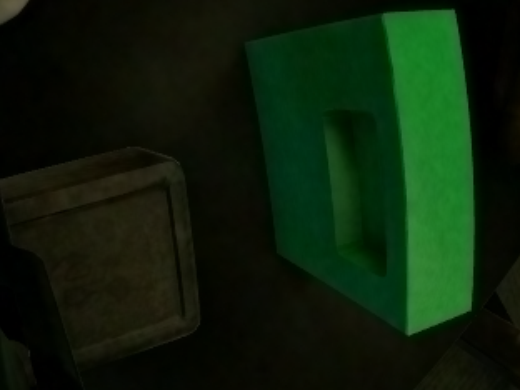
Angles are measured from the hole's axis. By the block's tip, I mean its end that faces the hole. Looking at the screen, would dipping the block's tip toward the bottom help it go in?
Yes
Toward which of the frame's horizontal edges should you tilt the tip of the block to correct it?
Toward the bottom edge
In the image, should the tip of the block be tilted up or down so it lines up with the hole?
down
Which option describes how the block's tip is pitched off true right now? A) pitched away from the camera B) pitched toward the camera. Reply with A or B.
A
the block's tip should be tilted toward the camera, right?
yes
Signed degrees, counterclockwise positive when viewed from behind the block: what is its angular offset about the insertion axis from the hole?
-5
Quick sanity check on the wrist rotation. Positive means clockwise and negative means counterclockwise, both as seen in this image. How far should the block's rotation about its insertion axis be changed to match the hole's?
-5°
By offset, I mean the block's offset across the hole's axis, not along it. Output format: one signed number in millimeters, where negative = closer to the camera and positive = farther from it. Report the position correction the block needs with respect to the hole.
5.8
